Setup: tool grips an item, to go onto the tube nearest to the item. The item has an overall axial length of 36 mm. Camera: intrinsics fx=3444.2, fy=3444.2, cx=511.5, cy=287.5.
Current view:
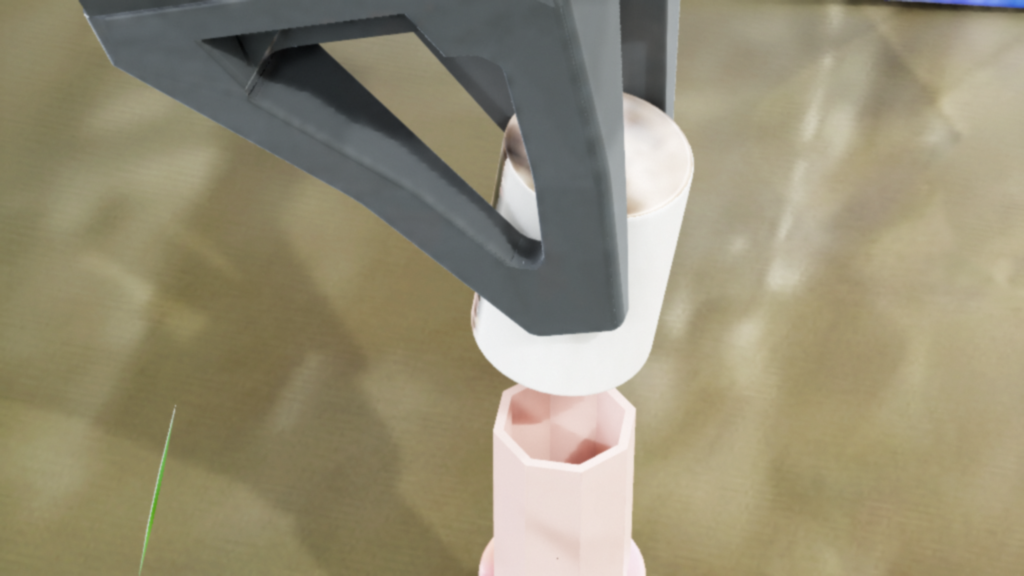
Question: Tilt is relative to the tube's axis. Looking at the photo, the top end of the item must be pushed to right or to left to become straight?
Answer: left

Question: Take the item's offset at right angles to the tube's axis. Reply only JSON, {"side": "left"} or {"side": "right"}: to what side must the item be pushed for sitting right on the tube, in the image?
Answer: {"side": "right"}

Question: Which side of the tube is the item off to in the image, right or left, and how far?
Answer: Left, 0.7 mm

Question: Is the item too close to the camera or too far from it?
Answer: Too far
